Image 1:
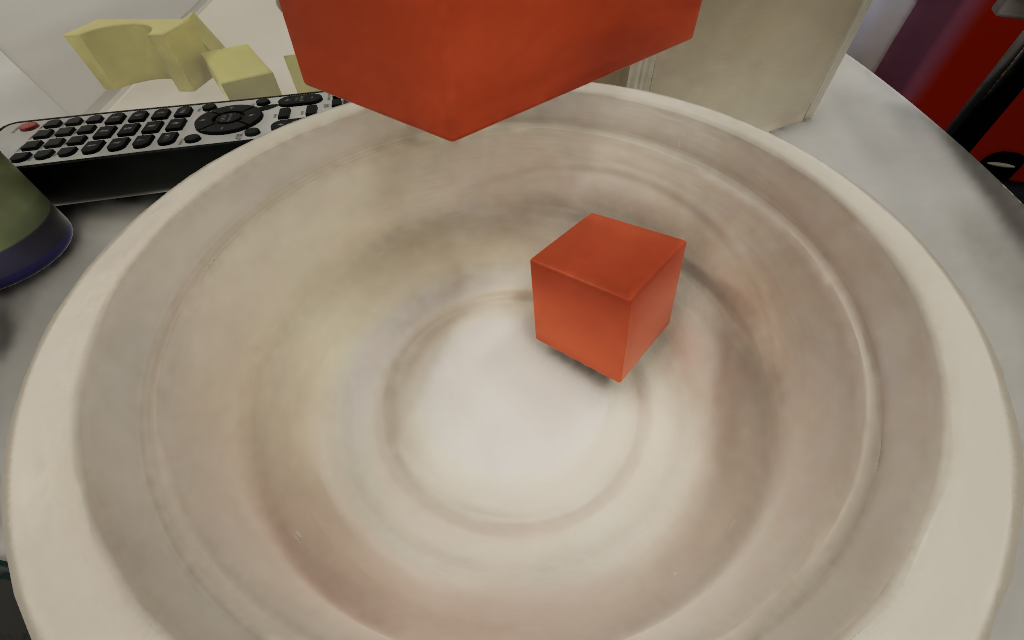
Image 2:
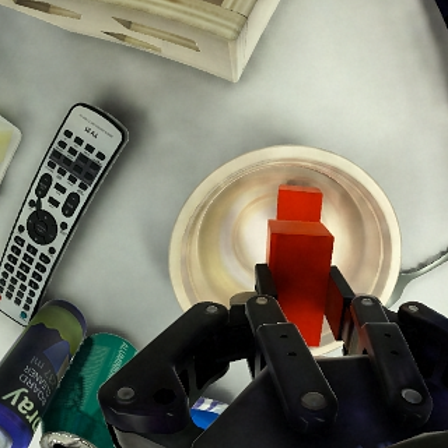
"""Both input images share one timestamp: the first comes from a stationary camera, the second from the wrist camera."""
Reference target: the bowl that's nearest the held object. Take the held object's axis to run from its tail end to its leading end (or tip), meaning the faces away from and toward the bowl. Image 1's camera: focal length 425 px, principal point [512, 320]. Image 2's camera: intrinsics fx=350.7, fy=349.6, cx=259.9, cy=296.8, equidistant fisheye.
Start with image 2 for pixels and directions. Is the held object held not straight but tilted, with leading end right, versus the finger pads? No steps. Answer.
yes

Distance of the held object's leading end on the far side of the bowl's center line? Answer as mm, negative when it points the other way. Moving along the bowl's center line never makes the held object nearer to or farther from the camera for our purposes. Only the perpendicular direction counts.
-10.4

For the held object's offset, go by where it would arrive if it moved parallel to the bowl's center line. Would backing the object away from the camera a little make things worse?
No

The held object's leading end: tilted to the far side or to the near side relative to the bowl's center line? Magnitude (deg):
far side, 5 degrees

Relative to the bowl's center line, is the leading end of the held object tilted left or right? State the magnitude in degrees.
right, 1 degree
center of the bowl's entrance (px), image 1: [507, 239]
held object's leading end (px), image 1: [525, 59]
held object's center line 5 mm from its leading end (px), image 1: [525, 21]
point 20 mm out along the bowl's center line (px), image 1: [504, 137]
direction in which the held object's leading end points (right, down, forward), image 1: [0.00, 0.70, 0.71]
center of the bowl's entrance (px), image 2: [289, 268]
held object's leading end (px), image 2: [290, 272]
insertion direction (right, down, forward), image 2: [-0.06, -0.49, 0.87]
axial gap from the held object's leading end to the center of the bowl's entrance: 27.7 mm
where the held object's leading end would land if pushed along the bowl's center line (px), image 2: [284, 254]
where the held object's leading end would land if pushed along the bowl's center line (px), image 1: [523, 208]
